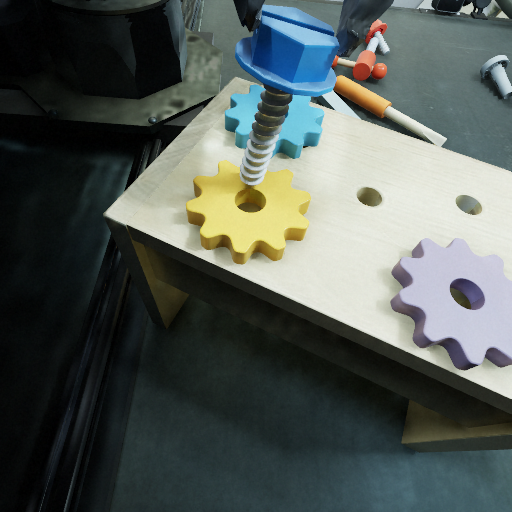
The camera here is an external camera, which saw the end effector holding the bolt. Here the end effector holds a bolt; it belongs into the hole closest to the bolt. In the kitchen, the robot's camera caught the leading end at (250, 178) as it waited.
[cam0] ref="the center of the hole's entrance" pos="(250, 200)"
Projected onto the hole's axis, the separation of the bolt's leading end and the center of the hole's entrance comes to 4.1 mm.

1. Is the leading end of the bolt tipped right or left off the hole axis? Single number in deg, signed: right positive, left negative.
-10

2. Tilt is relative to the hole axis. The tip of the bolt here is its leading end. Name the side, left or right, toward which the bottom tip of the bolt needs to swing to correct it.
right

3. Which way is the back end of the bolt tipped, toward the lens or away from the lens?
Away from the lens

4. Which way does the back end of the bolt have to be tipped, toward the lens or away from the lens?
Toward the lens

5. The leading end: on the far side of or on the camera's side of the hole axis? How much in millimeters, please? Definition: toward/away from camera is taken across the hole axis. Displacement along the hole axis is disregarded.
Far side, 8.9 mm

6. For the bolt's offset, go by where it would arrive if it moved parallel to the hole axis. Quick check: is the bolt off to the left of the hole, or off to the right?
It's off to the left.
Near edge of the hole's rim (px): (249, 212)
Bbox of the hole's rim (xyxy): [234, 188, 266, 212]
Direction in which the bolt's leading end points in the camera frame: [-0.26, 0.58, 0.77]
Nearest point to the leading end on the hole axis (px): (251, 193)
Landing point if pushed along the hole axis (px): (249, 184)
